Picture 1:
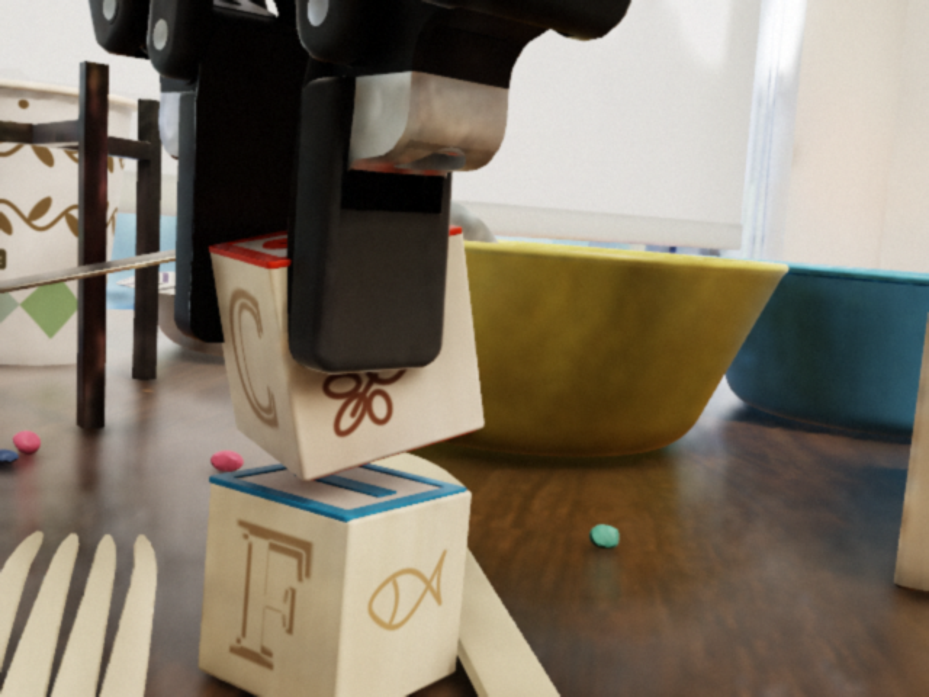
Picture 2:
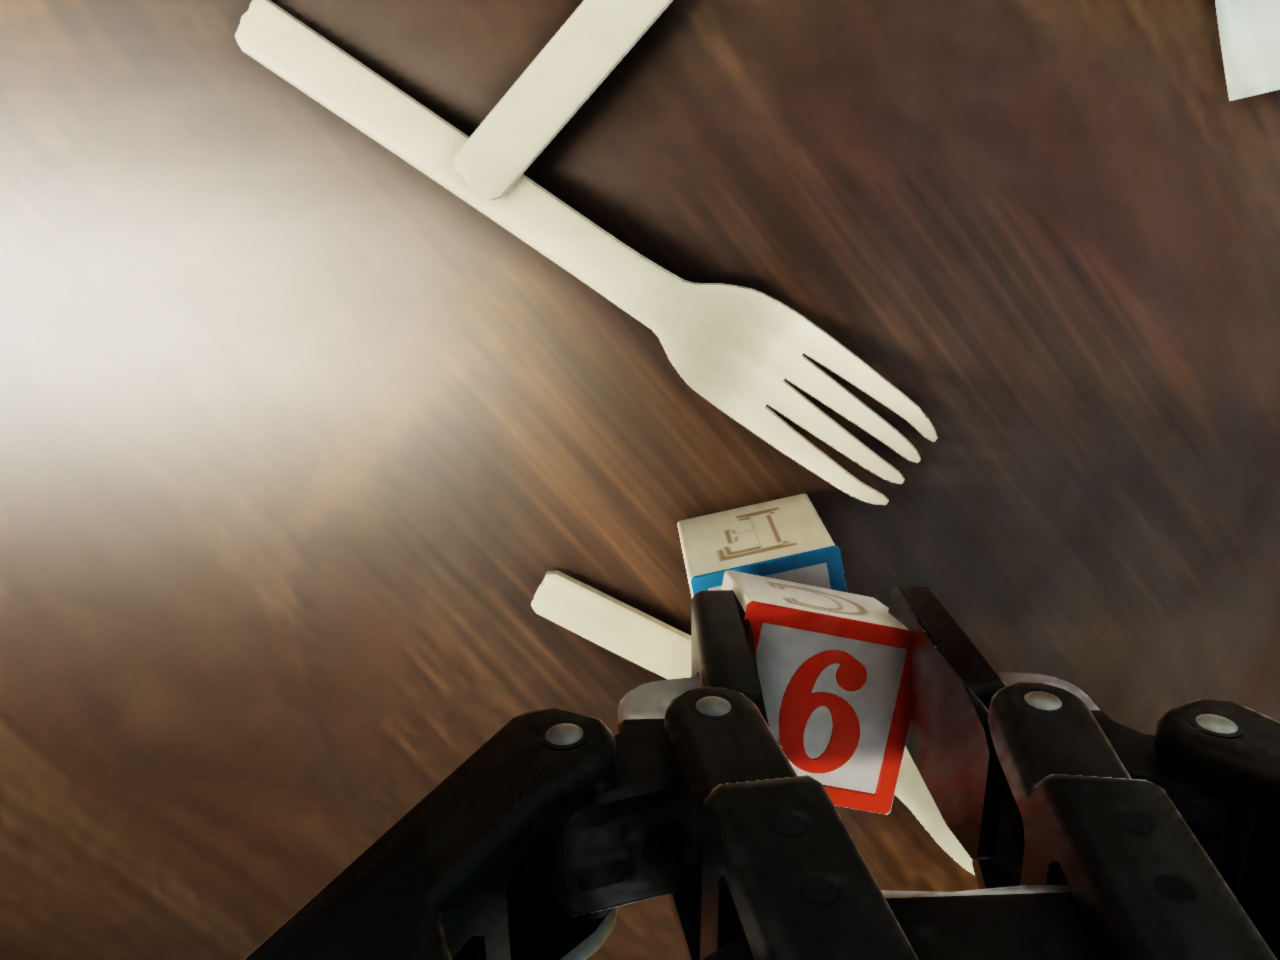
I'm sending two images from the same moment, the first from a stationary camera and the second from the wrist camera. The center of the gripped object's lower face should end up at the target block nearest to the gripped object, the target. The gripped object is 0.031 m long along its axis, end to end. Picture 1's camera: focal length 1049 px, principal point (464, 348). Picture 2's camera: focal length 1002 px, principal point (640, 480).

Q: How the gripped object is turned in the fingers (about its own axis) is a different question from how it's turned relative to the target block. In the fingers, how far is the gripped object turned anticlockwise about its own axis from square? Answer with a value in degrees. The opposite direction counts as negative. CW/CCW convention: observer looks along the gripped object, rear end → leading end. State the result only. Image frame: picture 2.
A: -11.3

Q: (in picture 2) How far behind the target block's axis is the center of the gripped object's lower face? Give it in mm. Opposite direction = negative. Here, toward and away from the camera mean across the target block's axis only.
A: 2.6

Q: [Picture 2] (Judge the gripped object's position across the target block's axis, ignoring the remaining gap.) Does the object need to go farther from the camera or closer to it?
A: Closer to the camera, by 2.6 mm.

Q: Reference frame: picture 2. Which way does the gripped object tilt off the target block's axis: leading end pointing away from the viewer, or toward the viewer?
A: Away

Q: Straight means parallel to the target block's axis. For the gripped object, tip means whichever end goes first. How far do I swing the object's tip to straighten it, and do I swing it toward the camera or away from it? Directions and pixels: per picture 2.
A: 13.2°, toward the camera

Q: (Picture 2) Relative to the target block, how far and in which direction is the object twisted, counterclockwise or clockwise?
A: It's twisted 24.1° clockwise.

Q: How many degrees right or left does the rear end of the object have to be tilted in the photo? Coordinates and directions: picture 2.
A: 4.3° left.

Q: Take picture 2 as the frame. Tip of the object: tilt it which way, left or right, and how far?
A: 4.3° to the right
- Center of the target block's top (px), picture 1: (342, 481)
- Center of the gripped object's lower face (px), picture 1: (357, 430)
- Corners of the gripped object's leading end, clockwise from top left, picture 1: (235, 431), (399, 387), (486, 428), (303, 484)
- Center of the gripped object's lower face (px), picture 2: (784, 660)
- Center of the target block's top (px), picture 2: (775, 629)
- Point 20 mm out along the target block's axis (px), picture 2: (793, 681)
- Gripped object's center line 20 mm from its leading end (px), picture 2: (804, 690)
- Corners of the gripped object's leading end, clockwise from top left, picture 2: (724, 568), (876, 597), (843, 750), (693, 723)
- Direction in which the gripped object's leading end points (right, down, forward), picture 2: [-0.02, -0.07, 1.00]
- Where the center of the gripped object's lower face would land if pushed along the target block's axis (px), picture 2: (778, 641)
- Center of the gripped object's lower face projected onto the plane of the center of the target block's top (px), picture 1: (353, 478)
